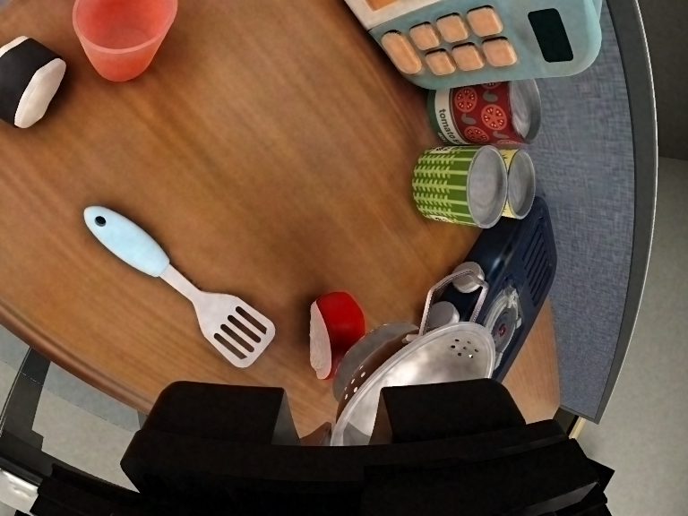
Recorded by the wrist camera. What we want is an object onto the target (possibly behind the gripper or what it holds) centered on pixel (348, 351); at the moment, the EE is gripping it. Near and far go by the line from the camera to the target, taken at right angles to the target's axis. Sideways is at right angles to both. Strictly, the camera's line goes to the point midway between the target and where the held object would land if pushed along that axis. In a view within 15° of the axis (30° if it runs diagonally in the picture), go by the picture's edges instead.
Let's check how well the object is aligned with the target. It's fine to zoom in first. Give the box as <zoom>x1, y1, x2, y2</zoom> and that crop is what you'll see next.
<zoom>310, 270, 490, 450</zoom>
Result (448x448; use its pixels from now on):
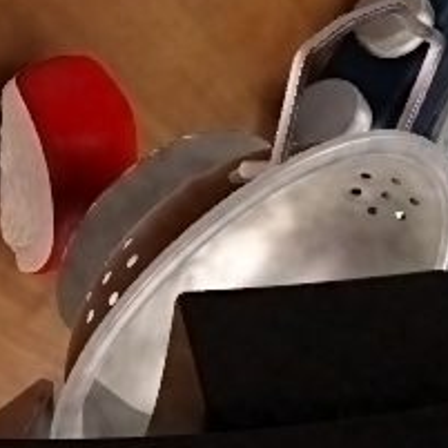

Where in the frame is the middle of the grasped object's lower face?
[178, 246]

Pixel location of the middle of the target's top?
[95, 202]

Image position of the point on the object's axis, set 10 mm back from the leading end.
[203, 272]

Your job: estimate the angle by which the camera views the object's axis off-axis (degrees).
52°

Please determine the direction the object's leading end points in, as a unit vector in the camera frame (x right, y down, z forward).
[-0.46, -0.33, 0.82]

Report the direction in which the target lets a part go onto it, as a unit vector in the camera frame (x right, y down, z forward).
[-0.58, -0.20, 0.79]

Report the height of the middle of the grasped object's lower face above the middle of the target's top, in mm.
28.4 mm

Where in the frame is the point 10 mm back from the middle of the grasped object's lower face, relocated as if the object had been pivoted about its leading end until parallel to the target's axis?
[209, 266]

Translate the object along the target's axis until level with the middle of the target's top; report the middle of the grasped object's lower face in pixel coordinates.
[101, 195]

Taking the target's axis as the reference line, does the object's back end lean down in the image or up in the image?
down

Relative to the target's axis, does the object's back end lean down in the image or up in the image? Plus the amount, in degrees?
down, 10°
